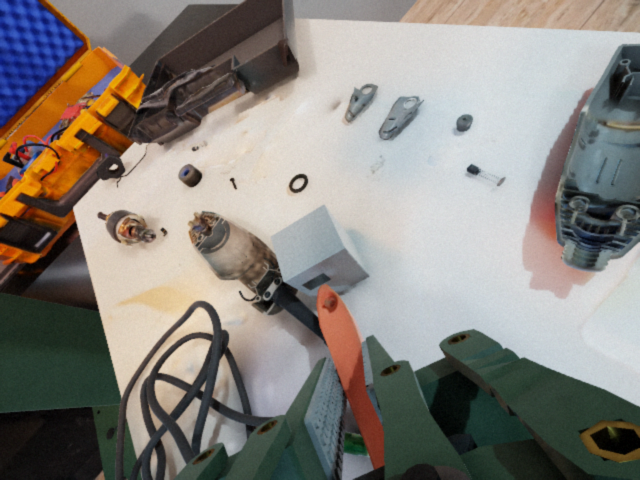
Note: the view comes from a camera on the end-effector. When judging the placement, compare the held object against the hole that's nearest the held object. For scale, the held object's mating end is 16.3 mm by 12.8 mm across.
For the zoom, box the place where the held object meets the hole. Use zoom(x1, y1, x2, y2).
zoom(240, 250, 390, 400)
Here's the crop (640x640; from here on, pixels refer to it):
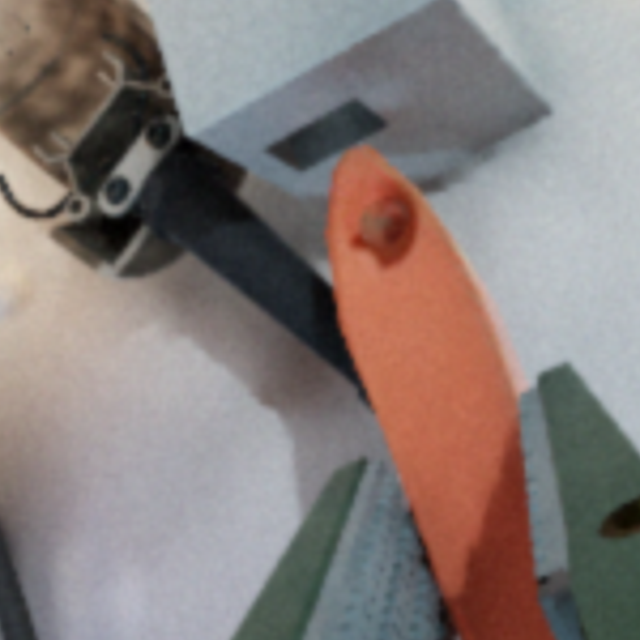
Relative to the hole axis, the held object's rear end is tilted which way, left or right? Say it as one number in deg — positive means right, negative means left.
-2
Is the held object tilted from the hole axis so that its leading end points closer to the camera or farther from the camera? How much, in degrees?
farther, 13 degrees
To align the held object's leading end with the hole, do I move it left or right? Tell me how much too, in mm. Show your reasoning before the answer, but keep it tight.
Leading end at (365, 167), hole at (327, 136)
Gap along the axis ≈ 7.6 mm
Pushed straight in, it lands at (350, 127)
Its miss has a component of 25.0 px right
Scale that way ≈ 6.16 px/mm
Offset = 25.0 / 6.16 = 4.1 mm
Final answer: left, 4.1 mm
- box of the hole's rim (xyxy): [261, 97, 390, 173]
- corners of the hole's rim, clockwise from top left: (261, 149), (355, 97), (390, 124), (300, 173)
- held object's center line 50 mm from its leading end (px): (463, 469)
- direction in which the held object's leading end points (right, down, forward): [-0.23, -0.64, 0.73]
